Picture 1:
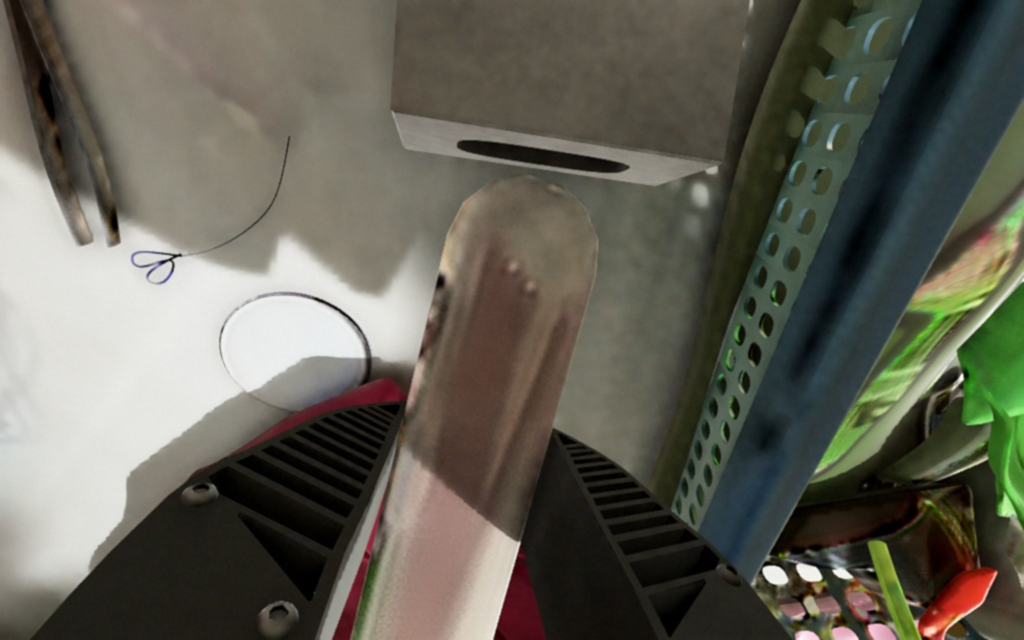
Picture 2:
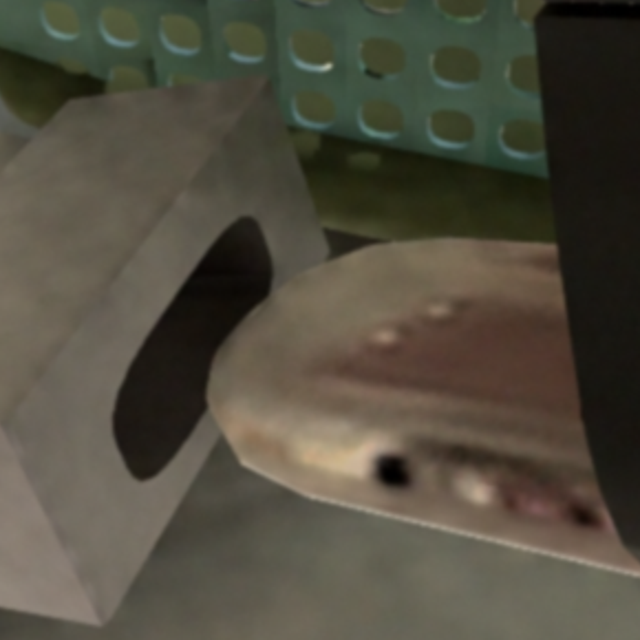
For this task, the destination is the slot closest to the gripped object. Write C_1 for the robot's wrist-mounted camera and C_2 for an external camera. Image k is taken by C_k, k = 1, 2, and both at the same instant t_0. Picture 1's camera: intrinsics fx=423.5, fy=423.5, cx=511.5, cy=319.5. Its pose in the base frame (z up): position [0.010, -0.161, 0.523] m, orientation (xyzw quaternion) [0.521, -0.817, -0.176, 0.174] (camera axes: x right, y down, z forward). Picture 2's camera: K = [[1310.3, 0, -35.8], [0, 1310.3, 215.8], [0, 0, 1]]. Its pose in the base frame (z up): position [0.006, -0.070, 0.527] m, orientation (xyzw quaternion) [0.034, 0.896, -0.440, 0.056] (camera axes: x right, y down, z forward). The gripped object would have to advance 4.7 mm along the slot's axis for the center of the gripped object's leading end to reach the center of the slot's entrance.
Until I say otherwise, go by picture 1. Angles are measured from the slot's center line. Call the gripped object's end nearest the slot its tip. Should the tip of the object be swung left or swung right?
It should be swung left.
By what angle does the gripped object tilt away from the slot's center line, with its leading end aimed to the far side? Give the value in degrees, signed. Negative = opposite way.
1
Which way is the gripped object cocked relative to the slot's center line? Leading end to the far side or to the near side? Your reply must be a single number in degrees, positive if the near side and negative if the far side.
-1
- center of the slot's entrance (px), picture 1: (544, 157)
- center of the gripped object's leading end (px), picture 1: (542, 180)
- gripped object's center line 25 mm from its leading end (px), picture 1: (513, 293)
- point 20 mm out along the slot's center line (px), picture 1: (534, 252)
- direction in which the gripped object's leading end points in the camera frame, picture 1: [0.25, -0.96, -0.12]
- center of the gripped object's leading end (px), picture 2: (240, 339)
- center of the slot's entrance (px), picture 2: (200, 339)
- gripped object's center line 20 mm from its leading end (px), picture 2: (419, 365)
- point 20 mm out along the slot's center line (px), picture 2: (381, 342)
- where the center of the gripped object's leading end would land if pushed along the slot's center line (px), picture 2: (200, 338)
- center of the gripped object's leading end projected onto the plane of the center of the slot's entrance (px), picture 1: (545, 158)
